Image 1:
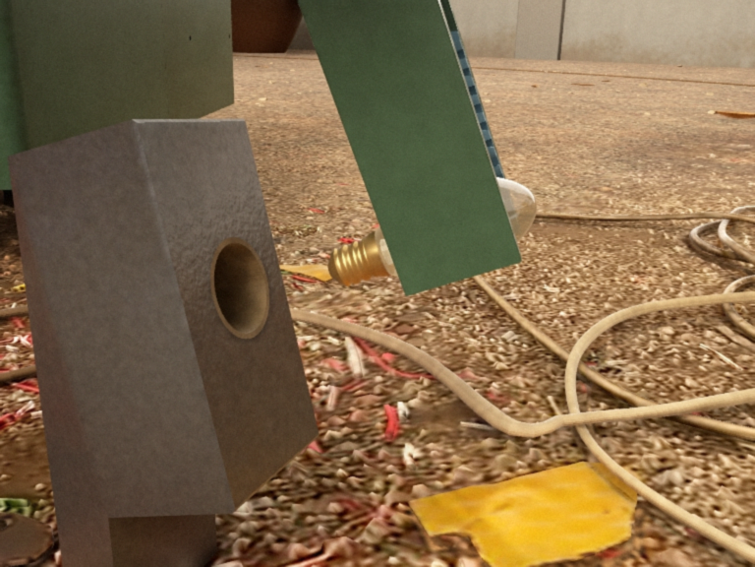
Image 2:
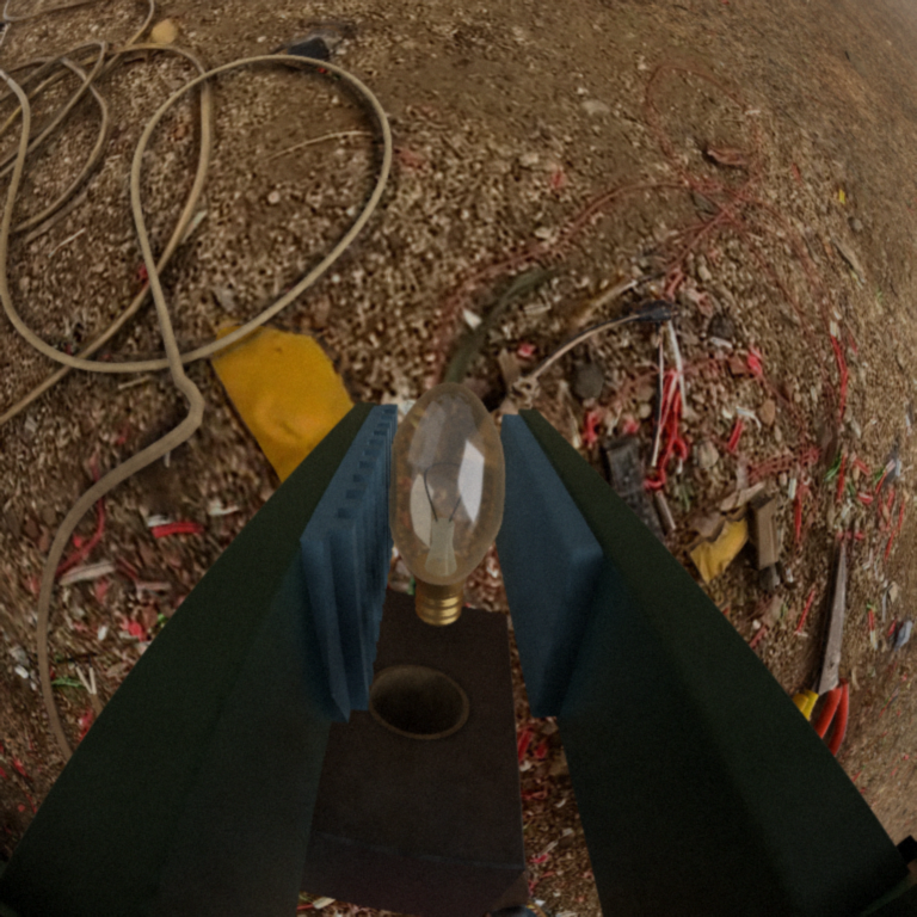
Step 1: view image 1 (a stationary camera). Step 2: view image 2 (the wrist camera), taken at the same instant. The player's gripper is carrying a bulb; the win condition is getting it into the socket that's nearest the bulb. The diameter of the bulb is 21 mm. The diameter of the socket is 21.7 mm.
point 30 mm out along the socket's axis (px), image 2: (444, 595)
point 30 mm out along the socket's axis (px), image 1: (354, 268)
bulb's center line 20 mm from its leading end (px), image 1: (412, 242)
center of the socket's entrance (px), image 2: (417, 699)
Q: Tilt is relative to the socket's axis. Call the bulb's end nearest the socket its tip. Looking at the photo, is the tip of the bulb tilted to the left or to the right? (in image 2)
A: To the right.
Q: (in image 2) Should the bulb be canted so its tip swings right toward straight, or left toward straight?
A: Left
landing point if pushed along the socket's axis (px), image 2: (417, 699)
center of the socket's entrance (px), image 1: (241, 287)
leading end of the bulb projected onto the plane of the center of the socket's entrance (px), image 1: (241, 286)
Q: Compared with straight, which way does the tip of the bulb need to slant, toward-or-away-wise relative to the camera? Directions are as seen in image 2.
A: Toward the camera
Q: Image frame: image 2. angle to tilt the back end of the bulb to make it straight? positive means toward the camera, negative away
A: -8°
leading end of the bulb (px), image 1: (330, 271)
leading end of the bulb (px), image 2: (437, 620)
